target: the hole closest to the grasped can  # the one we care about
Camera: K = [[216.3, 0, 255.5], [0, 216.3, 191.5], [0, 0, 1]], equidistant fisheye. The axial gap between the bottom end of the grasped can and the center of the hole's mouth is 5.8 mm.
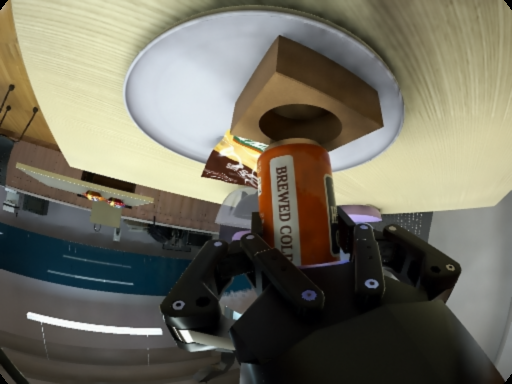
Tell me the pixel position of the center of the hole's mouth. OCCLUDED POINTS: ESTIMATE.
(300, 128)
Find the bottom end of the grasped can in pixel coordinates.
(292, 150)
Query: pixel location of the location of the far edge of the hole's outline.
(299, 145)
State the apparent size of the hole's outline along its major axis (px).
83
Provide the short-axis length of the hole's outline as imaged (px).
42
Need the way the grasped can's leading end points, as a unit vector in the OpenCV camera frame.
[-0.05, -0.97, 0.23]
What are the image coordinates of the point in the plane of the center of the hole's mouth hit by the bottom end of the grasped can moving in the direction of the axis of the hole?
(292, 144)
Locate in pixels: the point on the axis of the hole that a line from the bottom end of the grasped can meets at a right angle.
(300, 135)
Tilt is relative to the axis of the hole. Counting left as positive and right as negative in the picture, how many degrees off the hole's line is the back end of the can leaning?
-9°
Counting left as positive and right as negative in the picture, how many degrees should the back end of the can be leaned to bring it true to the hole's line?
9°
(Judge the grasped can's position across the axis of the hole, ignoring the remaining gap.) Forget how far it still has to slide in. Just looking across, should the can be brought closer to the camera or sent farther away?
closer
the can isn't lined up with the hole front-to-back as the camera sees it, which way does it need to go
forward, toward the camera
